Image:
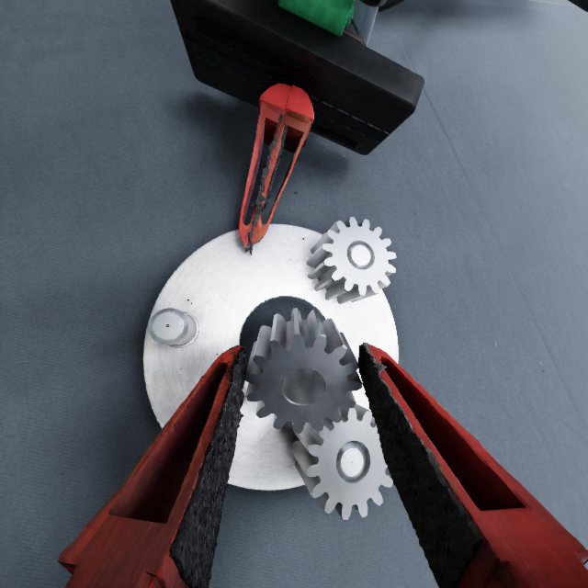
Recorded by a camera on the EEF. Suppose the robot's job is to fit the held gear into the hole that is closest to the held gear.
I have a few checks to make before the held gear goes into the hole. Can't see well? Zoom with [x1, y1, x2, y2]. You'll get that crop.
[180, 280, 370, 470]
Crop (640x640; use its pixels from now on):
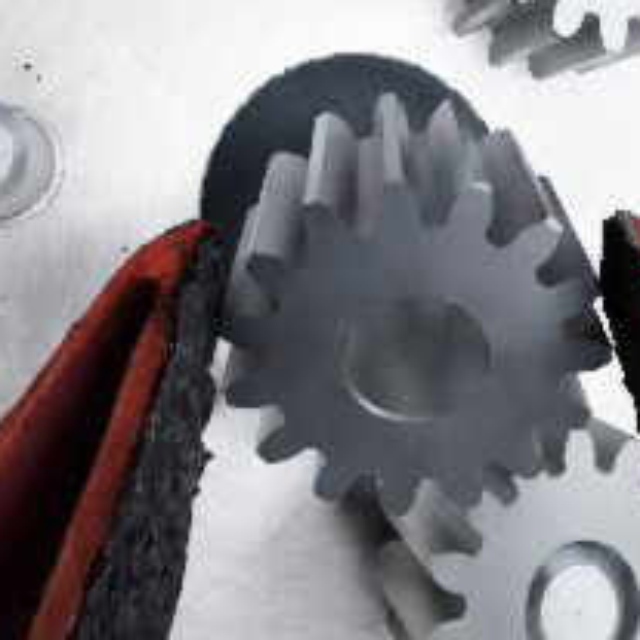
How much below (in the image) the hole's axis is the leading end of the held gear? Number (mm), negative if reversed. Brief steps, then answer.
Leading end at [403, 239], hole at [362, 210]
Gap along the axis ≈ 19.3 mm
Pushed straight in, it lands at [369, 236]
Its miss has a component of 25.7 px toward the bottom of the picture
Scale that way ≈ 6.45 px/mm
Offset = 25.7 / 6.45 = 4.0 mm
So: 4.0
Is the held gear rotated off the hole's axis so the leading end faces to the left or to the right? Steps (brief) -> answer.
Leading end at [403, 239]
20 mm back along its center line: [412, 329]
If it were straight, that would be at [452, 244]
The difference has a component of 33.9 px to the left
At about 8.46 px/mm, that's 33.9 / 8.46 = 4.0 mm
Its rear end leans asin(4.0 / 20) = 12° that way, so its leading end points to the right
So: right
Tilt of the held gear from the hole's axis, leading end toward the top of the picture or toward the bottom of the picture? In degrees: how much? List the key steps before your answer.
Leading end at [403, 239]
20 mm back along its center line: [412, 329]
If it were straight, that would be at [452, 244]
The difference has a component of 86.2 px toward the bottom of the picture
At about 9.24 px/mm, that's 86.2 / 9.24 = 9.3 mm
Its rear end leans asin(9.3 / 20) = 28° that way, so its leading end points toward the top of the picture
So: up, 28°
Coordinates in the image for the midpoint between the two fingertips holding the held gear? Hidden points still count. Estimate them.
[409, 269]
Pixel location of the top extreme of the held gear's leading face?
[406, 91]
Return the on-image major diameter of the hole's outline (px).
325 px
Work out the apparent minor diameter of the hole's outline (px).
306 px
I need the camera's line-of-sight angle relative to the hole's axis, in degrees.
13°
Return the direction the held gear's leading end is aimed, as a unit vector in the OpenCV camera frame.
[-0.03, -0.28, 0.96]
